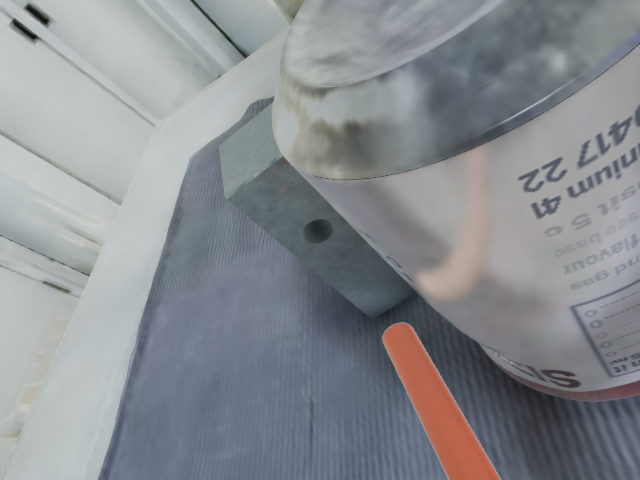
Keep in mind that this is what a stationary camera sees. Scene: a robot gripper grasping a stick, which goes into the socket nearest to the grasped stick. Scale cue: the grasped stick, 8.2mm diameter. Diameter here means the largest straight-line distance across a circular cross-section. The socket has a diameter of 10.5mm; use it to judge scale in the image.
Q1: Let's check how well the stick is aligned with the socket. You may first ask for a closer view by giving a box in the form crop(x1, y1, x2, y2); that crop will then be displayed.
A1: crop(160, 100, 530, 470)
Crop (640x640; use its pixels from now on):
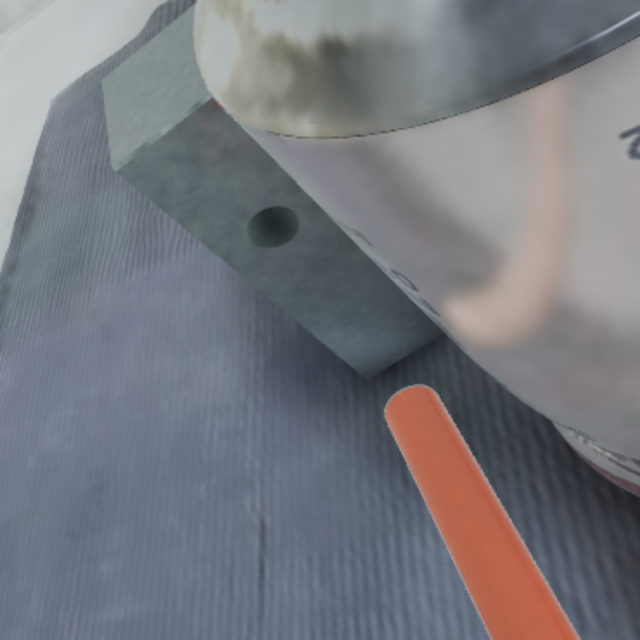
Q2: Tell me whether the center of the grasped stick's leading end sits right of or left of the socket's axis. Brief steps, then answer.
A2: Leading end at (410, 405), socket at (273, 227)
Gap along the axis ≈ 47.8 mm
Pushed straight in, it lands at (318, 199)
Its miss has a component of 52.1 px right
Scale that way ≈ 5.23 px/mm
Offset = 52.1 / 5.23 = 10.0 mm
Answer: right
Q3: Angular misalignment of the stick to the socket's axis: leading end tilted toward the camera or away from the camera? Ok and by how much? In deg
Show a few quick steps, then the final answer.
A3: Leading end at (410, 405)
20 mm back along its center line: (473, 524)
If it were straight, that would be at (470, 539)
The difference has a component of 10.3 px toward the camera
At about 3.24 px/mm, that's 10.3 / 3.24 = 3.2 mm
Its rear end leans asin(3.2 / 20) = 9° that way, so its leading end points away from the camera
Answer: away, 9°
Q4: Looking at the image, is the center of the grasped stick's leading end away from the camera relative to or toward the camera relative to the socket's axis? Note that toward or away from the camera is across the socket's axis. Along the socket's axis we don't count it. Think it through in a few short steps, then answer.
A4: Leading end at (410, 405), socket at (273, 227)
Gap along the axis ≈ 47.8 mm
Pushed straight in, it lands at (318, 199)
Its miss has a component of 9.0 px toward the camera
Scale that way ≈ 3.85 px/mm
Offset = 9.0 / 3.85 = 2.3 mm
Answer: toward
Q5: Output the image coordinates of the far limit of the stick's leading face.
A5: (417, 423)
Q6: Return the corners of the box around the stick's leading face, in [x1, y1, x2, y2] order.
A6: [383, 384, 437, 426]
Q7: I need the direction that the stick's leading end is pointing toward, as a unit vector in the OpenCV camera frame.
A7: [-0.22, -0.53, 0.82]
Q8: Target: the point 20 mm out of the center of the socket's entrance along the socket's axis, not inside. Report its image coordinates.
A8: (300, 301)
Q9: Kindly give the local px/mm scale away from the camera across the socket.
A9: 3.8
